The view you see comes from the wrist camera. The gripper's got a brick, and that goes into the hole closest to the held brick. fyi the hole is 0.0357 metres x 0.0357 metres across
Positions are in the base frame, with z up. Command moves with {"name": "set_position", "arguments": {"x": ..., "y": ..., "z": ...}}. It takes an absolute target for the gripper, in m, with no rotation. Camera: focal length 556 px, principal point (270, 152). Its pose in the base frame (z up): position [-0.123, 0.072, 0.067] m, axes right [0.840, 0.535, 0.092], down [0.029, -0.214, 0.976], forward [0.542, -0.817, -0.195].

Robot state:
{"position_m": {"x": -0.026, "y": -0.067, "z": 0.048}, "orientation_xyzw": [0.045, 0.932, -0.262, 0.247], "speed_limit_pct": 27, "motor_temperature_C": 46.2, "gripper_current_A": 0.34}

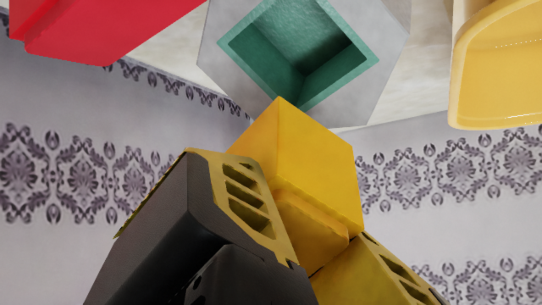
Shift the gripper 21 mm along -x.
{"name": "set_position", "arguments": {"x": -0.047, "y": -0.067, "z": 0.048}}
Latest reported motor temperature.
46.2 C
